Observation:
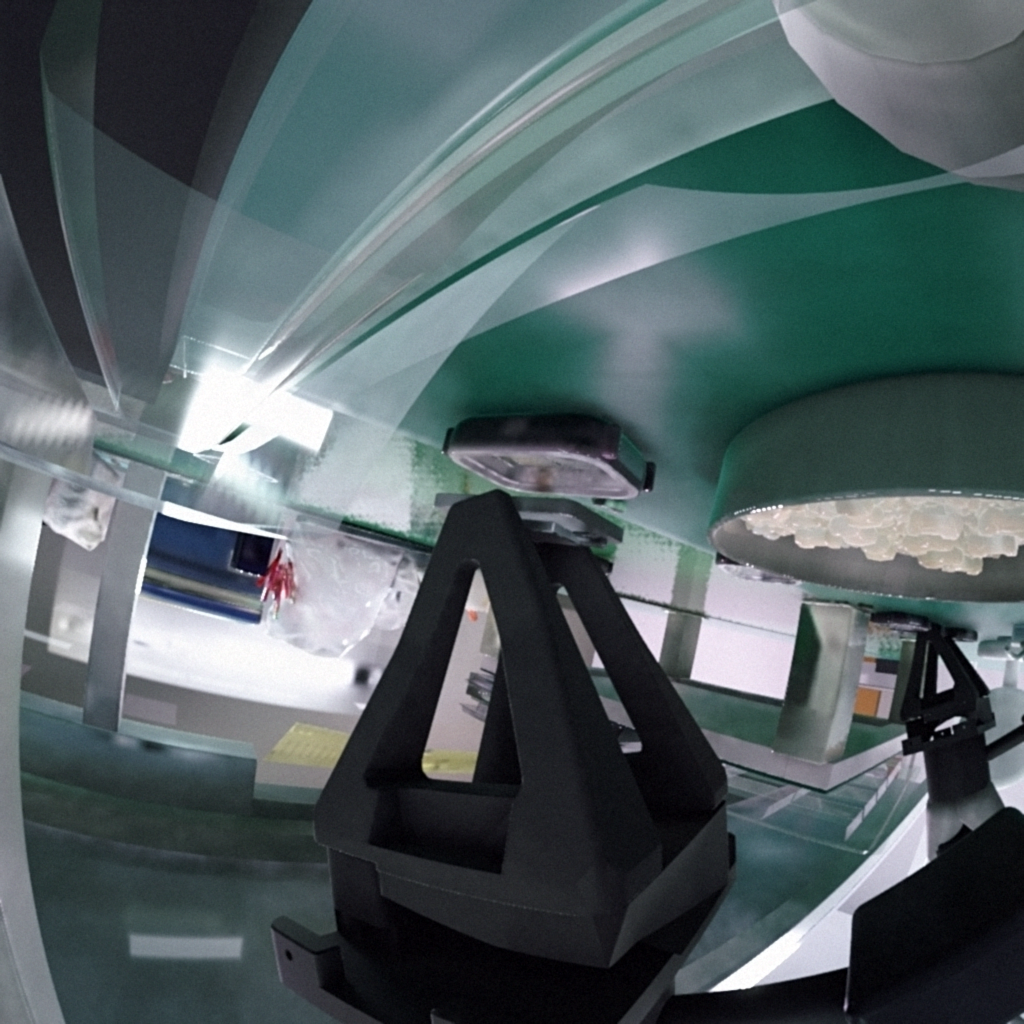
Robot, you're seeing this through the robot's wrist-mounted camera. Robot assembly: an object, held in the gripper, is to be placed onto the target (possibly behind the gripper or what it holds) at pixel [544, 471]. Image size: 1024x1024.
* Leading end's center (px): x=530, y=512
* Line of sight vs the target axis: 75°
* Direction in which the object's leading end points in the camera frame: [0.19, -0.97, 0.18]
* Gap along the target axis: 11.6 mm
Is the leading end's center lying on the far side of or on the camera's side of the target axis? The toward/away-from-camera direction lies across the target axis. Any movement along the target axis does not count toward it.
Camera's side
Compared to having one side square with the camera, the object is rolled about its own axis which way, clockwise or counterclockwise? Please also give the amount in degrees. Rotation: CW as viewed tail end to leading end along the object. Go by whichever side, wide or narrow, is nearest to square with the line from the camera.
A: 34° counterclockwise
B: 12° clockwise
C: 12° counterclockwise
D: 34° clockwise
A
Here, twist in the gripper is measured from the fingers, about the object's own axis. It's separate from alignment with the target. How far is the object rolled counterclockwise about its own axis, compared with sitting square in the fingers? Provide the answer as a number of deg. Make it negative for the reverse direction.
-1
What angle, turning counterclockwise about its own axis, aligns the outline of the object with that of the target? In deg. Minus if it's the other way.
-1
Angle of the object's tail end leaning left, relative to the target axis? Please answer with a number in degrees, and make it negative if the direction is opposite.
-1
